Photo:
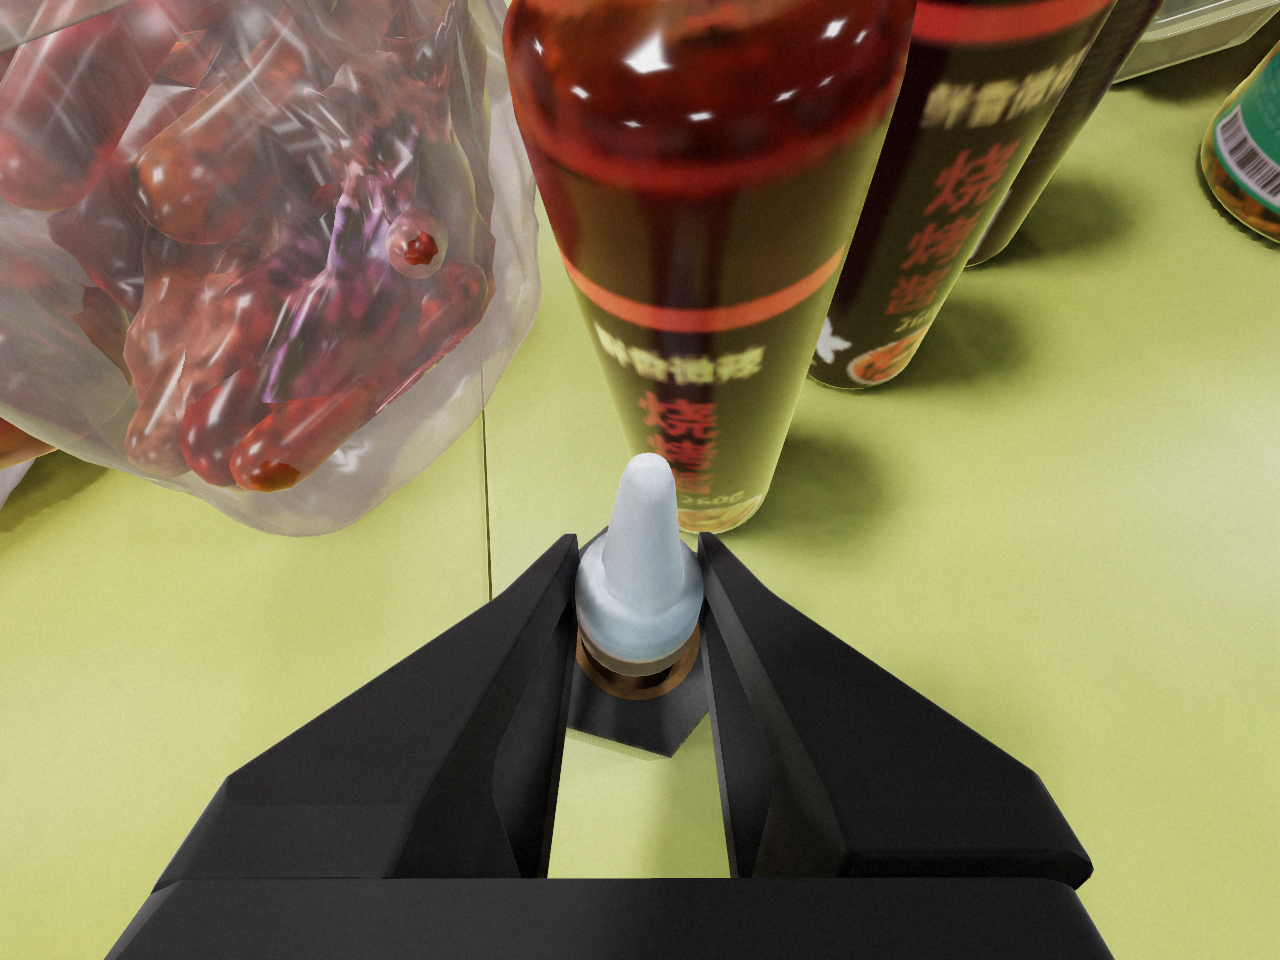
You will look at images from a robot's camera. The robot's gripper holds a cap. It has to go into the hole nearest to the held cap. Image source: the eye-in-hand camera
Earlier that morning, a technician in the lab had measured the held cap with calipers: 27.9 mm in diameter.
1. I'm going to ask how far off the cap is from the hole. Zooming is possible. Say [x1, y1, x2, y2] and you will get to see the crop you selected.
[500, 440, 820, 760]
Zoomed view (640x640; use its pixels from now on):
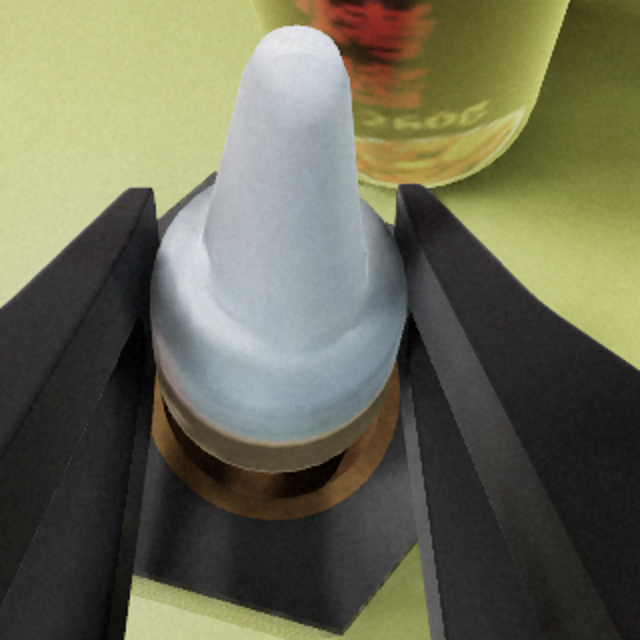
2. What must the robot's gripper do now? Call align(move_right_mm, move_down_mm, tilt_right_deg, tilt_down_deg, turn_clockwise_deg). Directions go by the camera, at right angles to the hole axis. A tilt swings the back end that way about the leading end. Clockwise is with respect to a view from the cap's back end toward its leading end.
align(1.7, 0.3, 8, 5, 0)
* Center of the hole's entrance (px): x=273, y=378
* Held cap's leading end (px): x=273, y=352
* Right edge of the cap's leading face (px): x=390, y=352
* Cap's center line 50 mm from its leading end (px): x=296, y=122
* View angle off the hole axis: 17°
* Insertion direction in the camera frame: [-0.17, 0.50, 0.85]
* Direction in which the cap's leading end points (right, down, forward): [-0.04, 0.58, 0.81]
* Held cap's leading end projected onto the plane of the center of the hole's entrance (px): x=259, y=375
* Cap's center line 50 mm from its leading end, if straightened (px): x=382, y=179
